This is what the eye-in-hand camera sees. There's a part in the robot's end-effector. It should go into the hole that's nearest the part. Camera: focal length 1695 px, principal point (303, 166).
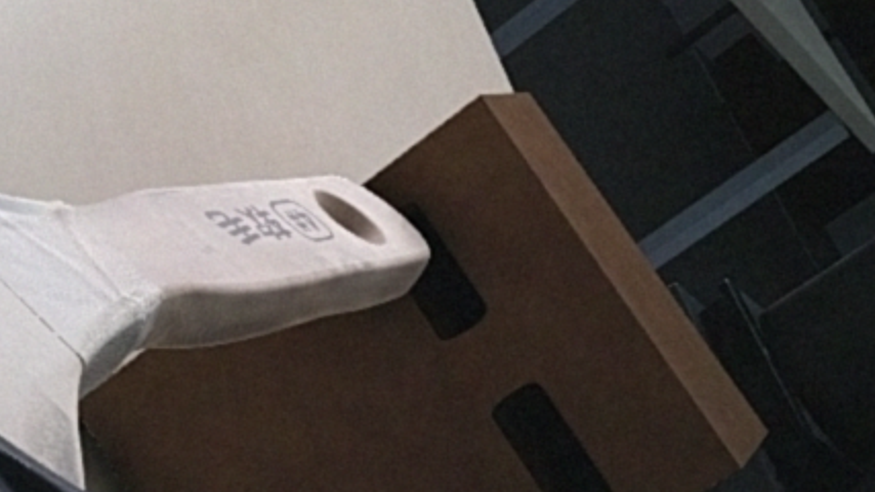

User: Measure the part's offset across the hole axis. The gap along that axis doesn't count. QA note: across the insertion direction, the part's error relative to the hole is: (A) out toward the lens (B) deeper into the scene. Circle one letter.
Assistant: B

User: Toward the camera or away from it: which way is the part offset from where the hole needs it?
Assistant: Away

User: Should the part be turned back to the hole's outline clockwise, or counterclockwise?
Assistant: clockwise

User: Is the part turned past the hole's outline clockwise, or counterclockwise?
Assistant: counterclockwise

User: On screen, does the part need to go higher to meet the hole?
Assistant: No
